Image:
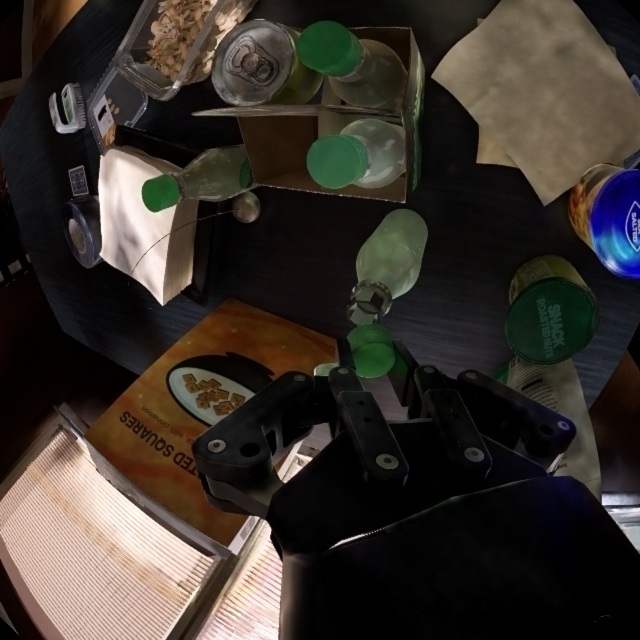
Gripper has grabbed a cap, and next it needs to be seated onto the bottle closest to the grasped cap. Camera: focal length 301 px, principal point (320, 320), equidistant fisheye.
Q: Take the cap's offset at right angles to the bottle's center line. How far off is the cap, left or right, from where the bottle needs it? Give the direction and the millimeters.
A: 8.5 mm right
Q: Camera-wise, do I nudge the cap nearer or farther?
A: nearer
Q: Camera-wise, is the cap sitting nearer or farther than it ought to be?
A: farther
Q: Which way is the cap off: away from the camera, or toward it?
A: away
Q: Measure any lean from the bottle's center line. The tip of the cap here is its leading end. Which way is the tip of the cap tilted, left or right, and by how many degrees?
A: Left, 22 degrees
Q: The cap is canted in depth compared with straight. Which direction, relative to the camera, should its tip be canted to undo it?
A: Toward the camera
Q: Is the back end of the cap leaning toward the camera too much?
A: Yes
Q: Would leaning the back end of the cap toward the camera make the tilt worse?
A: Yes
